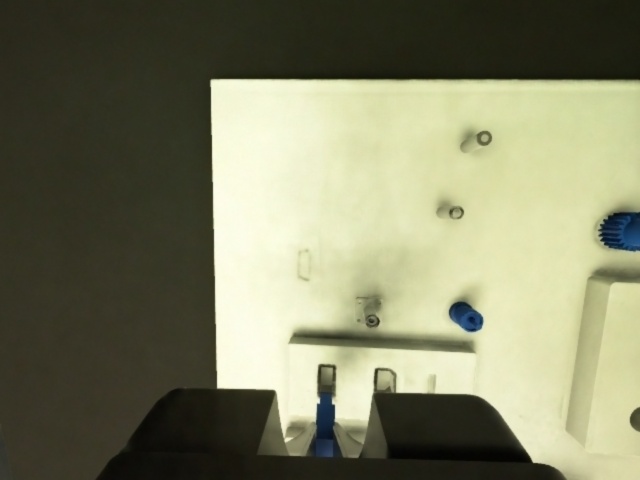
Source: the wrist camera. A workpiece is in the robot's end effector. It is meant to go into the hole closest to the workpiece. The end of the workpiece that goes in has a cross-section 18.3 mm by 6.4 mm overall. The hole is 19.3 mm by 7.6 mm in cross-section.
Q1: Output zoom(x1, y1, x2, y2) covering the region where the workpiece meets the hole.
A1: zoom(240, 330, 390, 480)
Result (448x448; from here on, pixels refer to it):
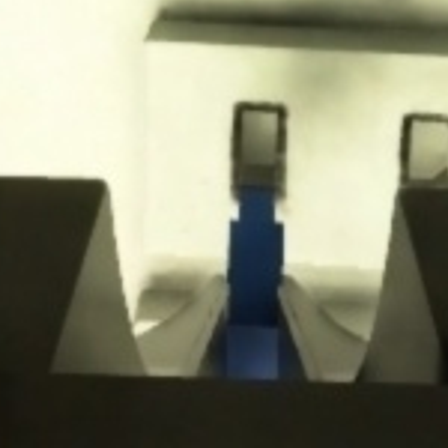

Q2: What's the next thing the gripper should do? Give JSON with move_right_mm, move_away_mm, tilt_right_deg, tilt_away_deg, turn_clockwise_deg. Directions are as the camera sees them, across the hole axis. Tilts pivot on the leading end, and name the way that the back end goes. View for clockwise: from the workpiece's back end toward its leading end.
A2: {"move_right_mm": 0.0, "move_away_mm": -2.4, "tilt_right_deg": -1, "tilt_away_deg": 1, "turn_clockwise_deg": -1}
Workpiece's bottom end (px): (255, 231)
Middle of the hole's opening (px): (258, 154)
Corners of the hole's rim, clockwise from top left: (241, 110), (277, 112), (274, 197), (239, 194)
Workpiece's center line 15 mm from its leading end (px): (253, 295)
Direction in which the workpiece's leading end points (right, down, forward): [0.04, -0.09, 1.00]
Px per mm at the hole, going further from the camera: 4.4
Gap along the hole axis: 19.0 mm
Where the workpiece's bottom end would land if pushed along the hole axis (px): (258, 164)
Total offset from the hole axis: 2.4 mm
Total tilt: 2°
